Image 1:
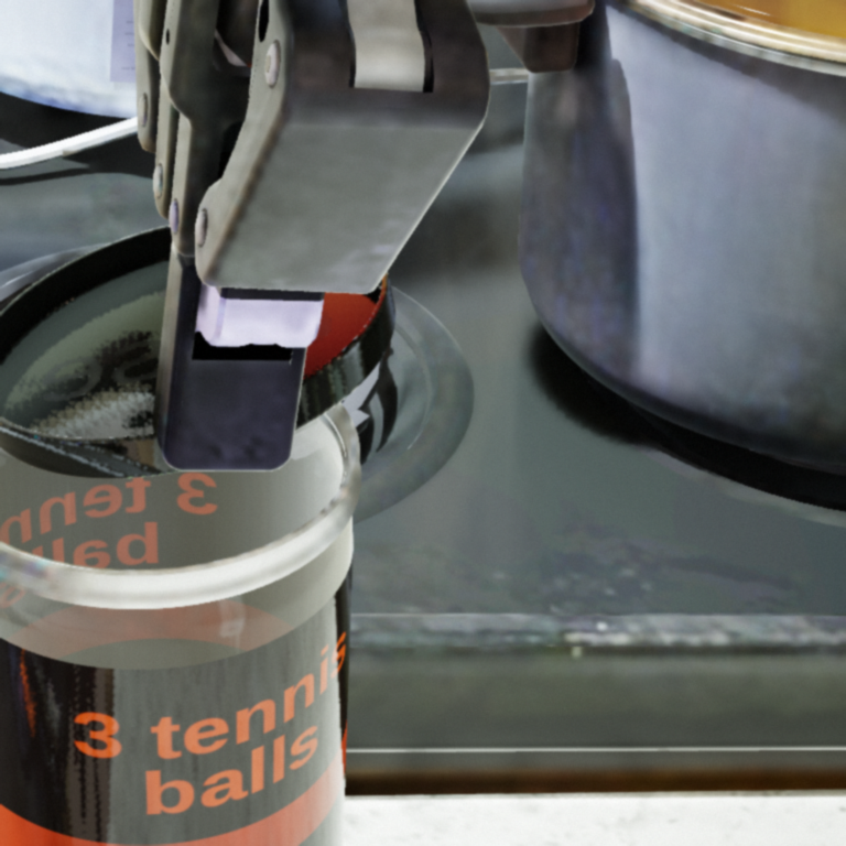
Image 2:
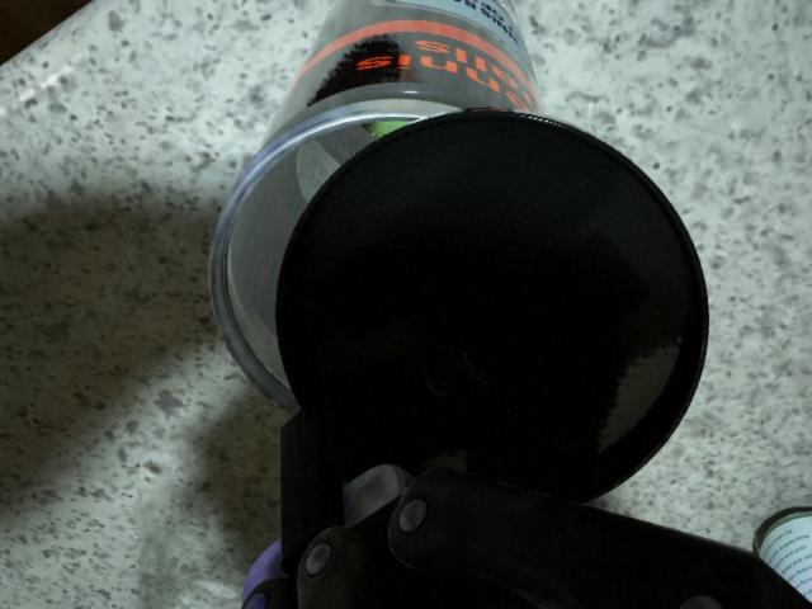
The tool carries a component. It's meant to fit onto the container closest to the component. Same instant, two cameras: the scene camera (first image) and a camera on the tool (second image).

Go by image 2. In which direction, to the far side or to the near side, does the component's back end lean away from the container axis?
Near side

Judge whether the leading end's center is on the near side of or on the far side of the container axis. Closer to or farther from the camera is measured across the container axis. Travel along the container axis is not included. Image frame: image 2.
Near side

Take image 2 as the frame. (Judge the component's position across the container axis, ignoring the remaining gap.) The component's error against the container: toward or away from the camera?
Toward

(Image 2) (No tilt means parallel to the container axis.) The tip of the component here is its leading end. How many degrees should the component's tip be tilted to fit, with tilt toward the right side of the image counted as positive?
-6.0°

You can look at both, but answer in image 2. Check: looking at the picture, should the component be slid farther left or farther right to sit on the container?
Farther left
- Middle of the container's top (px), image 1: (146, 445)
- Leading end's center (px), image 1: (189, 356)
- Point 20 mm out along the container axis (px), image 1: (143, 349)
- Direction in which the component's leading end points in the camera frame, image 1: [0.20, 0.82, 0.53]
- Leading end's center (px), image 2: (487, 316)
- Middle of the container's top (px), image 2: (399, 299)
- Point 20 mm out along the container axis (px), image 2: (394, 355)
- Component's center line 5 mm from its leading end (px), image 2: (485, 325)
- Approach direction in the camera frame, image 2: [0.04, -0.50, 0.87]
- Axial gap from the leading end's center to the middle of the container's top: 9 mm
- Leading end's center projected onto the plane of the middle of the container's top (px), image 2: (485, 293)
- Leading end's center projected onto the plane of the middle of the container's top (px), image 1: (189, 398)

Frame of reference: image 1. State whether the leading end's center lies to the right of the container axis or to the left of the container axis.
Right

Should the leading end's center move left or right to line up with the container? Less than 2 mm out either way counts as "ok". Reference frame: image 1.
Left
